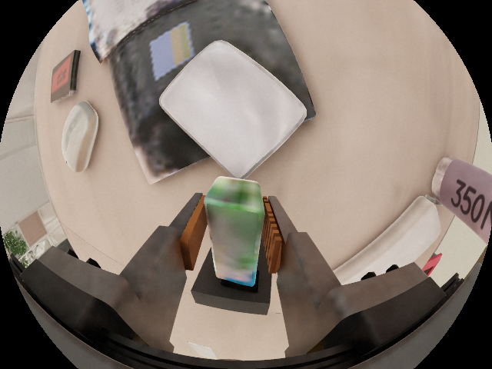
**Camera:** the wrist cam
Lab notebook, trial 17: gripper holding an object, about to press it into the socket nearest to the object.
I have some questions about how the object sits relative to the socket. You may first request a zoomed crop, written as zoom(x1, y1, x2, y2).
zoom(170, 120, 340, 290)
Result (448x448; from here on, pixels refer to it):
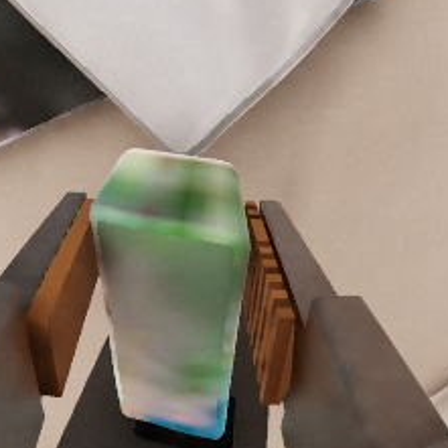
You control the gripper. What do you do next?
Tilt the object's rear end 11 degrees away from the camera, pivoting on its leading end. Move the object 3.1 mm right. Then guide it straight in.
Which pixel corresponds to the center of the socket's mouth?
[187, 420]
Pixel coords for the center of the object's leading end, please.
[177, 400]
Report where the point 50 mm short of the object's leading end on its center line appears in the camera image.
[174, 295]
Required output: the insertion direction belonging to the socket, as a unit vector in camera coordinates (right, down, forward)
[-0.02, 0.92, 0.39]
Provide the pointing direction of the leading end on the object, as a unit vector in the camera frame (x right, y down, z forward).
[-0.03, 0.83, 0.55]
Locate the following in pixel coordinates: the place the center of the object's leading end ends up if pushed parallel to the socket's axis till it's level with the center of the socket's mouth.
[177, 420]
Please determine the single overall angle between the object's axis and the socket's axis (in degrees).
11 degrees
